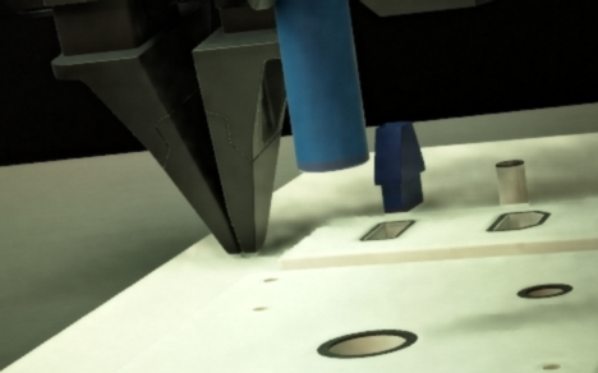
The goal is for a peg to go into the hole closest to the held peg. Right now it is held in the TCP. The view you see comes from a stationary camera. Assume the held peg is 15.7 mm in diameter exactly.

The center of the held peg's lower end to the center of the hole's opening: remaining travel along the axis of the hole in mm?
39 mm
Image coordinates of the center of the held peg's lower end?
(333, 165)
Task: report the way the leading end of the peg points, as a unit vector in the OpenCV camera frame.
[0.15, 0.97, 0.19]
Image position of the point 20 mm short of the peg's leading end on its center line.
(320, 73)
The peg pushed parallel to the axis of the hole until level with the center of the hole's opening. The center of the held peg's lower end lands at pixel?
(358, 340)
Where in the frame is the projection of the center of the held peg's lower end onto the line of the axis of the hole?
(343, 167)
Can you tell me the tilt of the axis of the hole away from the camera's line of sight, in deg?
75
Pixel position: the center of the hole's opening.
(367, 343)
